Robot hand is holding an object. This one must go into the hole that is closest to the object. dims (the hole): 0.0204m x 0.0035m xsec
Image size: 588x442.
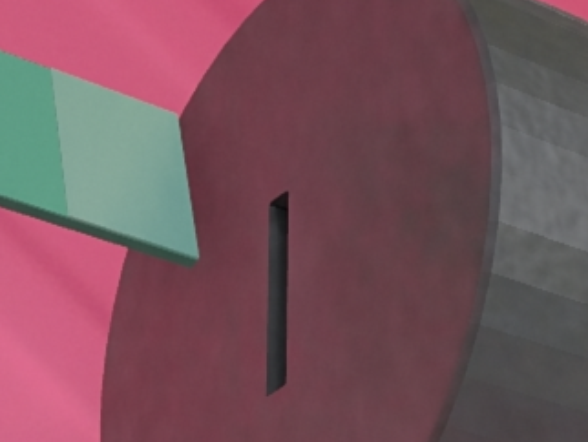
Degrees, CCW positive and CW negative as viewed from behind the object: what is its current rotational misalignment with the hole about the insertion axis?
16°

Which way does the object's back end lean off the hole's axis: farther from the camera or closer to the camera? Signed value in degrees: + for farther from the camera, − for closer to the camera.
0

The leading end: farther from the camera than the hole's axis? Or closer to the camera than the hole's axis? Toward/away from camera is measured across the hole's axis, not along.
Farther

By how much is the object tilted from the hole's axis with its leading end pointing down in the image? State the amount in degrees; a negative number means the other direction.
1

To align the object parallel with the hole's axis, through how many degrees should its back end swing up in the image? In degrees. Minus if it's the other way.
-1
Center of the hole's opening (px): (277, 292)
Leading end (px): (183, 189)
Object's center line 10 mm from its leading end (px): (86, 155)
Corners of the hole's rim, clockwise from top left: (269, 202), (288, 188), (286, 384), (266, 397)
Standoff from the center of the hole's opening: 8.4 mm
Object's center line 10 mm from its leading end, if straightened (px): (85, 157)
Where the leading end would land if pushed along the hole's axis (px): (263, 215)
